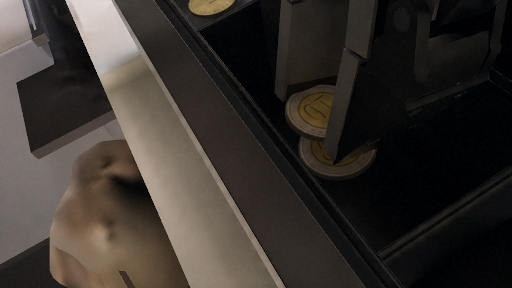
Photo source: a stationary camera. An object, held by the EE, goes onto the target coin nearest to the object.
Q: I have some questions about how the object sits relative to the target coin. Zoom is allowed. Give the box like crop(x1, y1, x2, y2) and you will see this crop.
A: crop(250, 60, 410, 220)
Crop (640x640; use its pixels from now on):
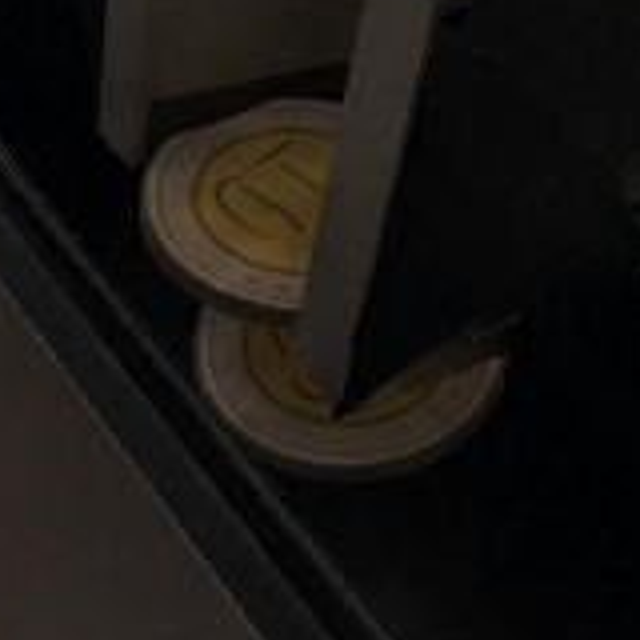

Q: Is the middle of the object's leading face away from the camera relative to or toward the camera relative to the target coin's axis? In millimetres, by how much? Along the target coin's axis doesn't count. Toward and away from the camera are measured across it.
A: away, 6.2 mm

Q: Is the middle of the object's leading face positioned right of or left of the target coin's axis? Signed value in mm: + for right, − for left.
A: -3.3

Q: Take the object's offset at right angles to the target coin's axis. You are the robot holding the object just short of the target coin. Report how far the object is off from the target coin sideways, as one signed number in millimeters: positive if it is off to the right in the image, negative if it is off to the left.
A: -3.3 mm

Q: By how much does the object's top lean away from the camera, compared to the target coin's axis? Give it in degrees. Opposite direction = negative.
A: 6

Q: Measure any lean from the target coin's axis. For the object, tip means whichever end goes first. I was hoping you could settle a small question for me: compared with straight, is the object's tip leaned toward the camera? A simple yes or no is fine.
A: Yes

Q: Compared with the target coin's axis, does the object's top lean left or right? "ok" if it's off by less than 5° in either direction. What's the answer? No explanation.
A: right

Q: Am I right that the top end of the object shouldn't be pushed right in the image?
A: Yes

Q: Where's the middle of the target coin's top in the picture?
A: (346, 337)

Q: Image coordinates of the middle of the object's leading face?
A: (297, 214)

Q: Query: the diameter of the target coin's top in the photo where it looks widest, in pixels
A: 316 px

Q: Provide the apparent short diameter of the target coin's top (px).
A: 251 px

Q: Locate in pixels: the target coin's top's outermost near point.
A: (358, 470)

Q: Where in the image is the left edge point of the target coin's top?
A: (191, 348)

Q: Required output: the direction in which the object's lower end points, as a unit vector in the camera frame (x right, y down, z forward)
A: [0.02, 0.68, 0.74]

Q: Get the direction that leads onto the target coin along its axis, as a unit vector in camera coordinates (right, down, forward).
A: [0.20, 0.58, 0.79]

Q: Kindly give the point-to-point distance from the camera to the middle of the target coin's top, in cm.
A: 14.1 cm

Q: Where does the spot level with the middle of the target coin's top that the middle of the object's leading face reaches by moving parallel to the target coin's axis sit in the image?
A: (304, 283)

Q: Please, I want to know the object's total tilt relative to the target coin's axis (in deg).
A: 12°
